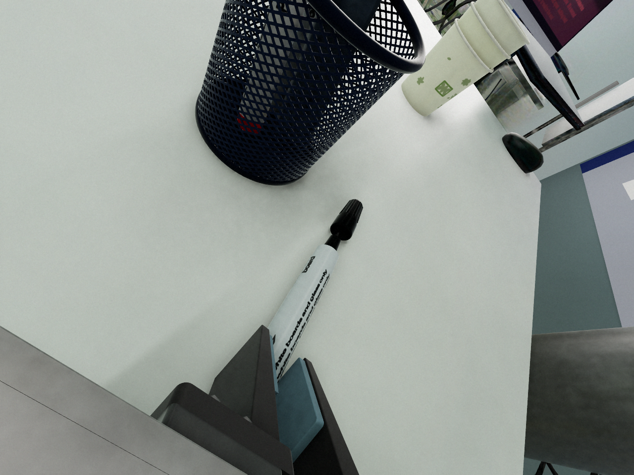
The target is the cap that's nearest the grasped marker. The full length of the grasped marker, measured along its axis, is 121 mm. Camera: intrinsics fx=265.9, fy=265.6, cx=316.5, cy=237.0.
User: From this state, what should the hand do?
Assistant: It's lined up and straight, so push it straight in.

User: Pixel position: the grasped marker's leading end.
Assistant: (338, 233)

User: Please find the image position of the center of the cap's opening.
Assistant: (340, 232)

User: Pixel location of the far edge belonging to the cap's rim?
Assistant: (337, 237)

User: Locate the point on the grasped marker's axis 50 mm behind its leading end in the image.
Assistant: (307, 290)

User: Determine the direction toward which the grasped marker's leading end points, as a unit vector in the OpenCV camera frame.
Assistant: [0.40, -0.65, 0.65]

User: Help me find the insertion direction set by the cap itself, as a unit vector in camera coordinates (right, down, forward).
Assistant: [0.41, -0.66, 0.63]

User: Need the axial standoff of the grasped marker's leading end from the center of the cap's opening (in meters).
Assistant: 0.0009 m

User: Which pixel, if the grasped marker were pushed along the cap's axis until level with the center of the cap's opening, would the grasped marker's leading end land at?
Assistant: (338, 232)

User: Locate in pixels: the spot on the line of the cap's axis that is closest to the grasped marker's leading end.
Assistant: (340, 233)
